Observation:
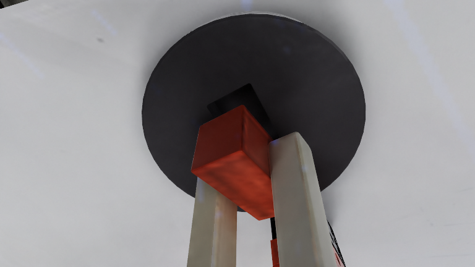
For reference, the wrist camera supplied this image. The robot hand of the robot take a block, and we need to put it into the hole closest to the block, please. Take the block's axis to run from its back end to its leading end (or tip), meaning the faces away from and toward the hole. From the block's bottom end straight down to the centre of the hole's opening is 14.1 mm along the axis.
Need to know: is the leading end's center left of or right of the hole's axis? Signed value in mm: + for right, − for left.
-0.3
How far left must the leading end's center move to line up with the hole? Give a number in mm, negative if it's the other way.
-0.3
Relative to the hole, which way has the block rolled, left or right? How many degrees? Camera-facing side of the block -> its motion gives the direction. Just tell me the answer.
left, 5 degrees
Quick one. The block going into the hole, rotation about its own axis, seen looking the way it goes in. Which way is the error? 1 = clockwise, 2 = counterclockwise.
2
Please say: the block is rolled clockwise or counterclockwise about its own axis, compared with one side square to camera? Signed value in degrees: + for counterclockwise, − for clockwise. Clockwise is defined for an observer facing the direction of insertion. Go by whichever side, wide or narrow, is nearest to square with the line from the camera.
+32
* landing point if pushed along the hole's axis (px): (251, 135)
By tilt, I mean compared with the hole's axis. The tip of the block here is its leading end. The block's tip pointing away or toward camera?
toward
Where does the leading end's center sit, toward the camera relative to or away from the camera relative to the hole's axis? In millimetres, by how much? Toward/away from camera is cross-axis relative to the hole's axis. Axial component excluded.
0.0 mm
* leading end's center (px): (251, 147)
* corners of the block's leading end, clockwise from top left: (198, 125), (243, 103), (296, 166), (257, 179)
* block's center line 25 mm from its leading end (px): (251, 185)
